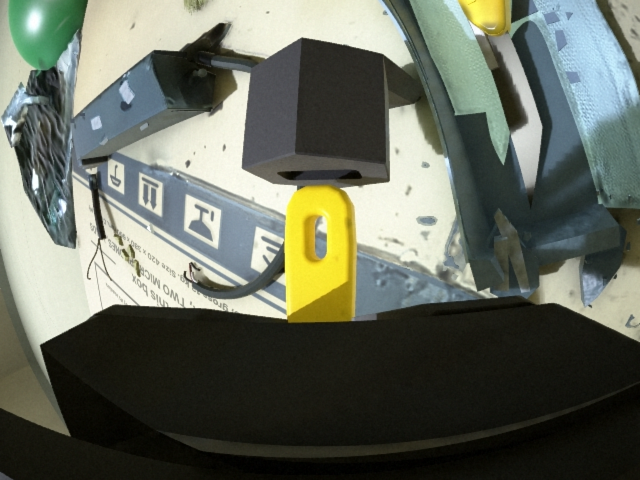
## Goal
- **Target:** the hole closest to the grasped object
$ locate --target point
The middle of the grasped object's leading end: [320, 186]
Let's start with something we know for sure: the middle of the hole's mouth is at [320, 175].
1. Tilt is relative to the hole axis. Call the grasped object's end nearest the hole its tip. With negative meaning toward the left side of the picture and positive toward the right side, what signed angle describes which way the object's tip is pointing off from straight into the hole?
-2°

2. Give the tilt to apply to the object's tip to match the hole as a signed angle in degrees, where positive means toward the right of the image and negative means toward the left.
+2°

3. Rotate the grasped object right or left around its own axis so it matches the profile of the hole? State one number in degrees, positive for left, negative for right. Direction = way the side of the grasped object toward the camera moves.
-2

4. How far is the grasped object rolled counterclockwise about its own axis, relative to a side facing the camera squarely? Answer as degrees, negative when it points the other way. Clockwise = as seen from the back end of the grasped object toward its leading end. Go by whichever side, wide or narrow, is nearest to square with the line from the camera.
+17
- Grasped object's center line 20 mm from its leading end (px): [320, 244]
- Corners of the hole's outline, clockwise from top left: [273, 171], [357, 169], [363, 179], [288, 180]
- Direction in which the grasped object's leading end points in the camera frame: [0.00, -1.00, 0.01]

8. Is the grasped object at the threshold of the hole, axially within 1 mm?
No
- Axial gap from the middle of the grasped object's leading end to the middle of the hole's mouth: 3.9 mm
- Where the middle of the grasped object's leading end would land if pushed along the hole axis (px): [320, 175]
